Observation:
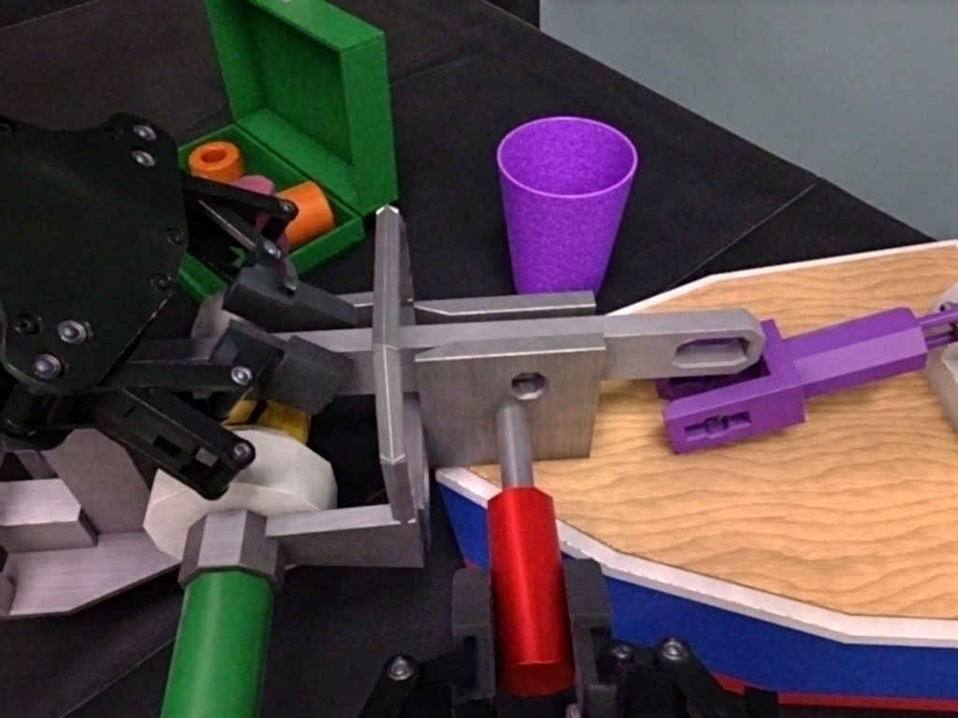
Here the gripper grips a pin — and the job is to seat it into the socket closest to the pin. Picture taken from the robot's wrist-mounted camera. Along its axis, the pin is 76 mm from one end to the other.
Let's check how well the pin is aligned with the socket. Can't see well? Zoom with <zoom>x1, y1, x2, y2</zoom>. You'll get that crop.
<zoom>430, 360, 610, 540</zoom>
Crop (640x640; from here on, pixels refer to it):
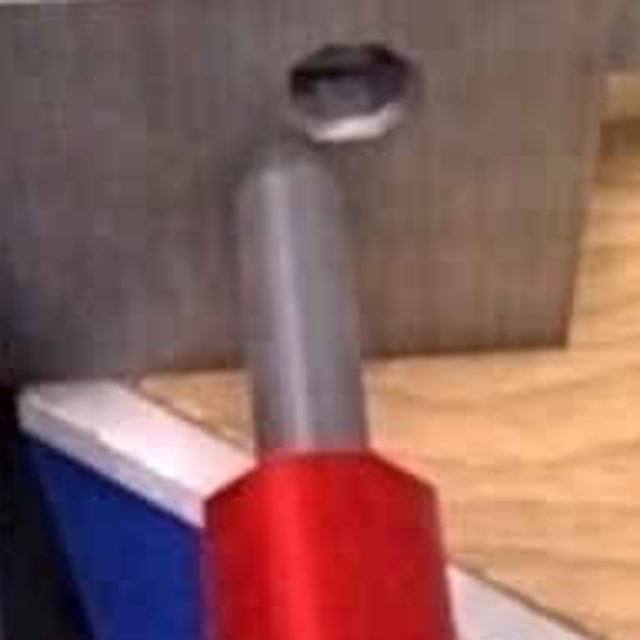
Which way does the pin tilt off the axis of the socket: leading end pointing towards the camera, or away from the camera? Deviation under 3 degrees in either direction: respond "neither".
Away
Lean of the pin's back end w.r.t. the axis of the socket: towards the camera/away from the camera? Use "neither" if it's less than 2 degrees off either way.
Towards
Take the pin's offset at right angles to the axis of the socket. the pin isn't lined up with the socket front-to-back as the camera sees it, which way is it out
back, away from the camera
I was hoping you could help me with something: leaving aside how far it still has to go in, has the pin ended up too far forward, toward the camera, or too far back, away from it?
back
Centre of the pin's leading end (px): [284, 157]
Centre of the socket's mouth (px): [350, 90]
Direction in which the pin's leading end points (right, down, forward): [-0.04, -0.70, 0.71]
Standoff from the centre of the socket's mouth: 2.3 mm
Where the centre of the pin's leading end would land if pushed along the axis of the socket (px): [281, 134]
